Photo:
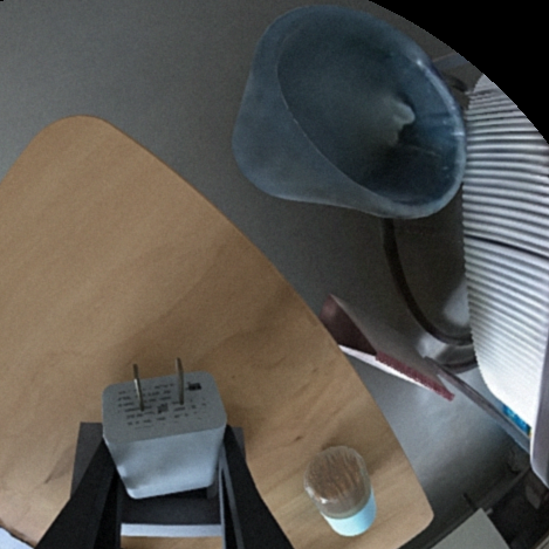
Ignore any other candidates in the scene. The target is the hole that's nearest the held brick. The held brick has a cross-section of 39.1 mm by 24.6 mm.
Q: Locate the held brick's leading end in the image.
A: (168, 468)

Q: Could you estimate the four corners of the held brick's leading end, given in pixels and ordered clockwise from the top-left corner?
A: (123, 451), (204, 438), (216, 485), (128, 500)

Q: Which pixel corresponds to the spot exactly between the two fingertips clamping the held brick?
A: (169, 430)

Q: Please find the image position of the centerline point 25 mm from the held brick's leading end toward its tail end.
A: (165, 440)

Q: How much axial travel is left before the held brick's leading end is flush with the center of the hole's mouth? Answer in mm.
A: 5.5 mm

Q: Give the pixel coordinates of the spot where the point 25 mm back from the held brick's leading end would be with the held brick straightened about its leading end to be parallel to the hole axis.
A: (170, 445)

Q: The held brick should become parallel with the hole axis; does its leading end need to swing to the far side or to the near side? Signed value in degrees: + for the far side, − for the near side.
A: +4.7

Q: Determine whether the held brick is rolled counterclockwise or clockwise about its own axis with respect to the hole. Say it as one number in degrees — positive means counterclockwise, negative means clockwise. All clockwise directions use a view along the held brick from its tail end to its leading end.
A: +9.9

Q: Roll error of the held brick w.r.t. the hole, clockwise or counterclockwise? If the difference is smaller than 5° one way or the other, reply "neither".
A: counterclockwise

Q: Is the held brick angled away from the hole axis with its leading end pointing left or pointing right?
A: right
